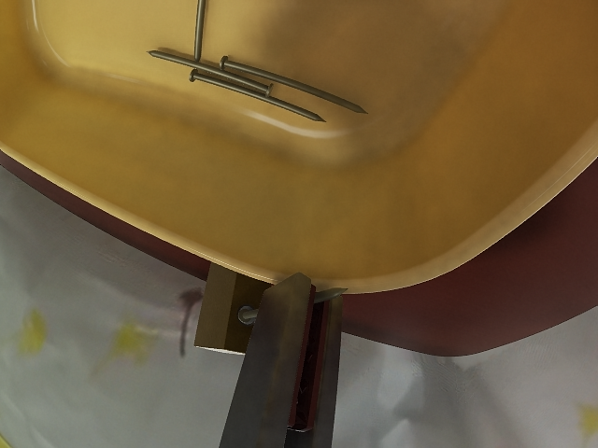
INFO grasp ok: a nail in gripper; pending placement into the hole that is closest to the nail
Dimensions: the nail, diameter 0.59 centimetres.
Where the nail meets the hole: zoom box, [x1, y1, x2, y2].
[180, 260, 280, 360]
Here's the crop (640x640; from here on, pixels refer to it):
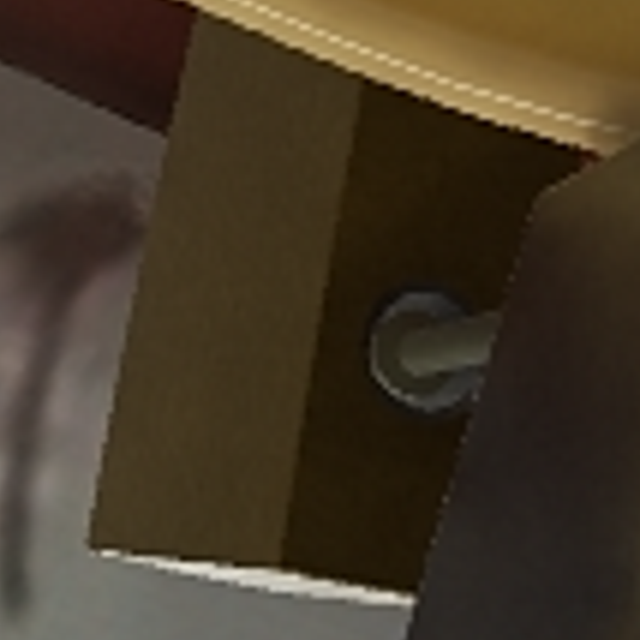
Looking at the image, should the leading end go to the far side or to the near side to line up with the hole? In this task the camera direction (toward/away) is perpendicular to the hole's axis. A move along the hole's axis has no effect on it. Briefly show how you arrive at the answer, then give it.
Leading end at (409, 354), hole at (427, 351)
Gap along the axis ≈ 16.2 mm
Pushed straight in, it lands at (315, 371)
Its miss has a component of 113.7 px to the near side
Scale that way ≈ 11.75 px/mm
Offset = 113.7 / 11.75 = 9.7 mm
Answer: Far side
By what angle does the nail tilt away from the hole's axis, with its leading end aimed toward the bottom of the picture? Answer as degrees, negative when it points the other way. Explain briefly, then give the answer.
Leading end at (409, 354)
10 mm back along its center line: (479, 339)
If it were straight, that would be at (480, 341)
The difference has a component of 2.7 px toward the top of the picture
At about 15.94 px/mm, that's 2.7 / 15.94 = 0.2 mm
Its tail end leans asin(0.2 / 10) = 1° that way, so its leading end points toward the bottom of the picture
Answer: 1
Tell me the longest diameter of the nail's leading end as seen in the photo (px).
89 px
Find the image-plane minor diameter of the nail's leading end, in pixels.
78 px
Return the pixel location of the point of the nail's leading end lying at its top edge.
(400, 311)
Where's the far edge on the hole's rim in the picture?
(478, 341)
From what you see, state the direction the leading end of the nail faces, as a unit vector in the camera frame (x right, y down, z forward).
[-0.60, 0.38, 0.71]
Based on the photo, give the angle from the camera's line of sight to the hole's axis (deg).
27°
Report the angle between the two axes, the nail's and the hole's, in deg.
1°
